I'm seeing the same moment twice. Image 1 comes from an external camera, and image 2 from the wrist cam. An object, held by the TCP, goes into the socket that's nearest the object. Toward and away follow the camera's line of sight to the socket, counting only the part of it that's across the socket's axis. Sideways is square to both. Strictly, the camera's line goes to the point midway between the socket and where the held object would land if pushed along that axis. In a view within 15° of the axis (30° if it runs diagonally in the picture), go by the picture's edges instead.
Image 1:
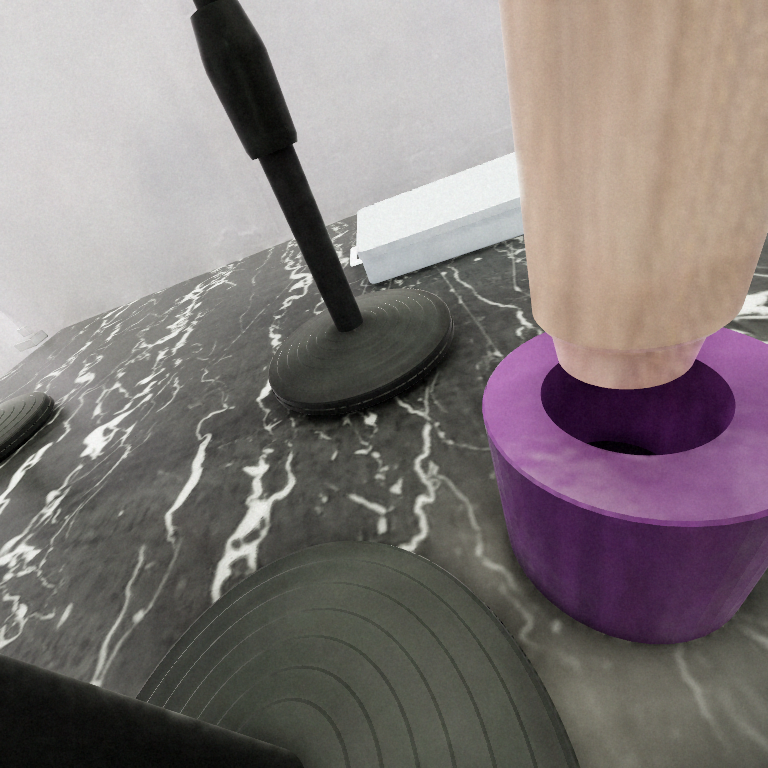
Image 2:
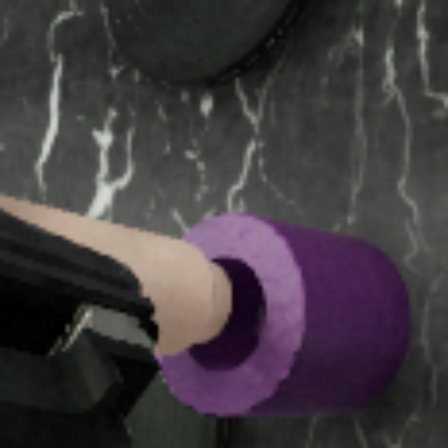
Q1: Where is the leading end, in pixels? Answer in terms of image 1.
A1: [620, 355]

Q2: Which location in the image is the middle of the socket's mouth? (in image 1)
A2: [627, 391]

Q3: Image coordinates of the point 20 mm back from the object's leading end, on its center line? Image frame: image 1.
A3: [628, 256]

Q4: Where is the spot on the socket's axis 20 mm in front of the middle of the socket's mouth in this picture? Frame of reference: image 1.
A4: [637, 304]

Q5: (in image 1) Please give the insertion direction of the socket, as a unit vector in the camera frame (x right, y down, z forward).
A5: [0.31, 0.75, 0.59]

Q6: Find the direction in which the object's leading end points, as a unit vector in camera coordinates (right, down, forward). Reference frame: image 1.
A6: [0.31, 0.76, 0.58]

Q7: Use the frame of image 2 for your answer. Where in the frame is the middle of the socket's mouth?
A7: [221, 314]

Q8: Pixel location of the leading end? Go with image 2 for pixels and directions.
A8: [203, 302]

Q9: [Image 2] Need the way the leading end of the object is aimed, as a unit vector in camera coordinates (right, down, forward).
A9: [0.74, 0.26, 0.61]

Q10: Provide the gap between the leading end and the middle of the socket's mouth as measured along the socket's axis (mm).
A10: 7

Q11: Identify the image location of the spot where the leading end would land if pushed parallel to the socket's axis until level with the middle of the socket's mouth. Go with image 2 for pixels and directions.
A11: [222, 304]

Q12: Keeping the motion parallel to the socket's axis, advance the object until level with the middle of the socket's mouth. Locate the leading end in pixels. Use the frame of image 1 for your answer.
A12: [617, 384]

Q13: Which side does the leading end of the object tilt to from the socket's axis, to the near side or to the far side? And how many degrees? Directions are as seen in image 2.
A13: 0°

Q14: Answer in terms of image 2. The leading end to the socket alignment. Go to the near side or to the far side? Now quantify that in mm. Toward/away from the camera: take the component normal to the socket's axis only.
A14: 0 mm

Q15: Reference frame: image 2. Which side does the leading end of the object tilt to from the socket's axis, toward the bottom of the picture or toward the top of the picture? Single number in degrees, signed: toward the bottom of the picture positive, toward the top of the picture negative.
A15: 1

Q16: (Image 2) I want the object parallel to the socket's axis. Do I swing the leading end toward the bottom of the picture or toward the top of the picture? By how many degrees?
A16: 1° up
